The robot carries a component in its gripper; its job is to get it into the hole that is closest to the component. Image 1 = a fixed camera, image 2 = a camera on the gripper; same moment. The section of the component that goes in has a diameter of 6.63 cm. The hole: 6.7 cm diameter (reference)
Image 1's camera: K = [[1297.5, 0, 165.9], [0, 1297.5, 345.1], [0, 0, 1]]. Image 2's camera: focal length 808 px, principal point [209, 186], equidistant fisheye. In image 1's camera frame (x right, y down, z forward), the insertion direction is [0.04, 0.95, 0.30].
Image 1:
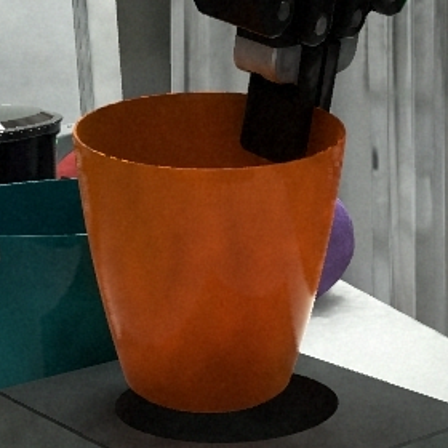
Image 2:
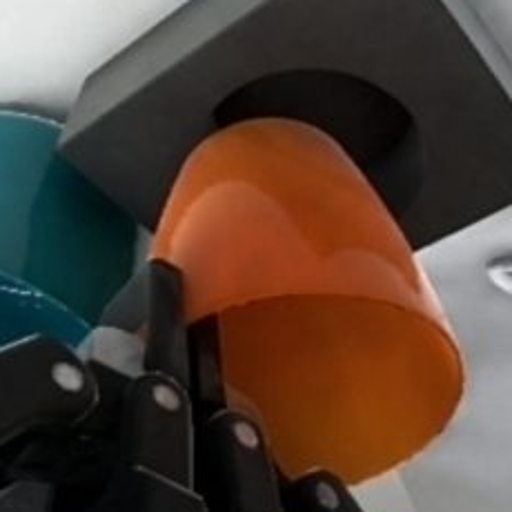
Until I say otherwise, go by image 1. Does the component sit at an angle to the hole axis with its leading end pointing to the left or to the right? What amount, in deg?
left, 2 degrees
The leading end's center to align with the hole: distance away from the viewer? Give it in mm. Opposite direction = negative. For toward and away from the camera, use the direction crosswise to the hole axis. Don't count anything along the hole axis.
-13
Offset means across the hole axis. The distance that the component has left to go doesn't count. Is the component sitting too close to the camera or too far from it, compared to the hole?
Too far
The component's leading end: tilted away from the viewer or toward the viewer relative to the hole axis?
away
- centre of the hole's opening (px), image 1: [226, 402]
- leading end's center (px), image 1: [207, 374]
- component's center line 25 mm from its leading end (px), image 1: [207, 300]
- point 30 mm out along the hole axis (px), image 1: [223, 305]
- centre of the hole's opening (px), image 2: [311, 166]
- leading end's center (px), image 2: [265, 190]
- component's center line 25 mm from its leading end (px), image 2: [273, 248]
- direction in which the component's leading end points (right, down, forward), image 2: [-0.03, -0.62, 0.78]
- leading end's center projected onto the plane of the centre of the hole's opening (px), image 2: [266, 180]
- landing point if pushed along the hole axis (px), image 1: [207, 388]
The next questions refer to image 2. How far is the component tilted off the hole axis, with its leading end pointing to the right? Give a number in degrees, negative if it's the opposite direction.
-9
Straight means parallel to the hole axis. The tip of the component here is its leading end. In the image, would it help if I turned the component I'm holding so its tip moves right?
Yes
